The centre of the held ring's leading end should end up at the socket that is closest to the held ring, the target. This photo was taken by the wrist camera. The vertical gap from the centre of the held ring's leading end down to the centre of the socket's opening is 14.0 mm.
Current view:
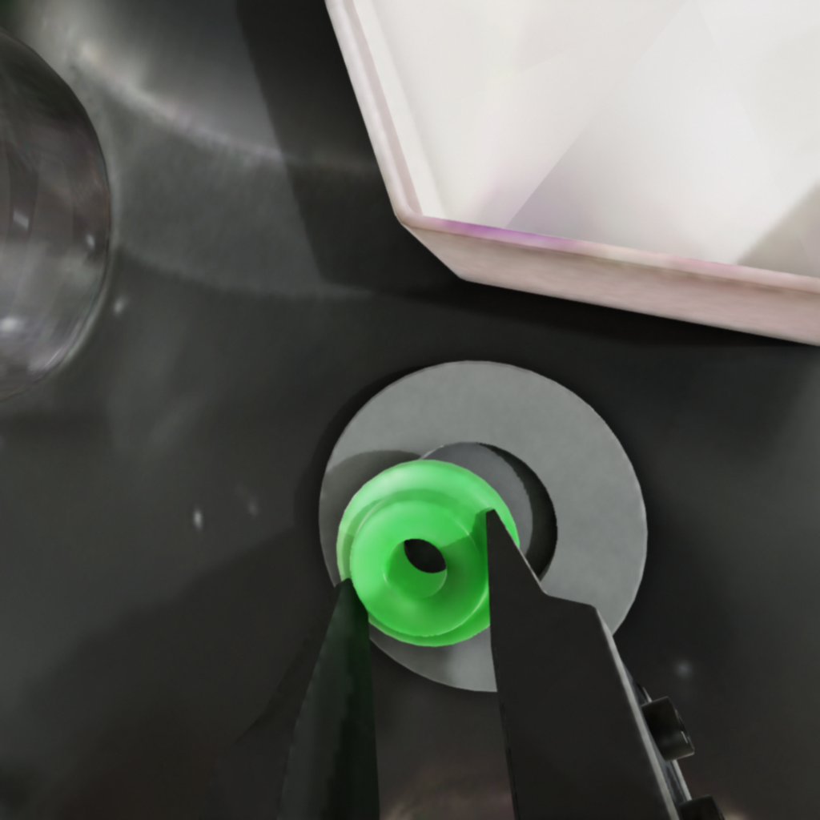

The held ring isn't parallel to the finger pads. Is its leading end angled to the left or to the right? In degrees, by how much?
0 deg
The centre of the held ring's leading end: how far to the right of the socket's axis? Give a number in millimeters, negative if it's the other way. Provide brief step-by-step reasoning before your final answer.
Leading end at (430, 546), socket at (469, 526)
Gap along the axis ≈ 14.0 mm
Pushed straight in, it lands at (447, 530)
Its miss has a component of 22.5 px to the left
Scale that way ≈ 4.76 px/mm
Offset = 22.5 / 4.76 = 4.7 mm
Answer: -4.7
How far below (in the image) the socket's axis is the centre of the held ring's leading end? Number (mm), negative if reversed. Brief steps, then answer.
Leading end at (430, 546), socket at (469, 526)
Gap along the axis ≈ 14.0 mm
Pushed straight in, it lands at (447, 530)
Its miss has a component of 5.0 px toward the bottom of the picture
Scale that way ≈ 4.82 px/mm
Offset = 5.0 / 4.82 = 1.0 mm
Answer: 1.0
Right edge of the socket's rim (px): (557, 532)
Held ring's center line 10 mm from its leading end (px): (419, 564)
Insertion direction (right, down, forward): [0.29, -0.02, 0.96]
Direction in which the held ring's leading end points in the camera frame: [0.22, -0.07, 0.97]
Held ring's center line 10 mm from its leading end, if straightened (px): (415, 560)
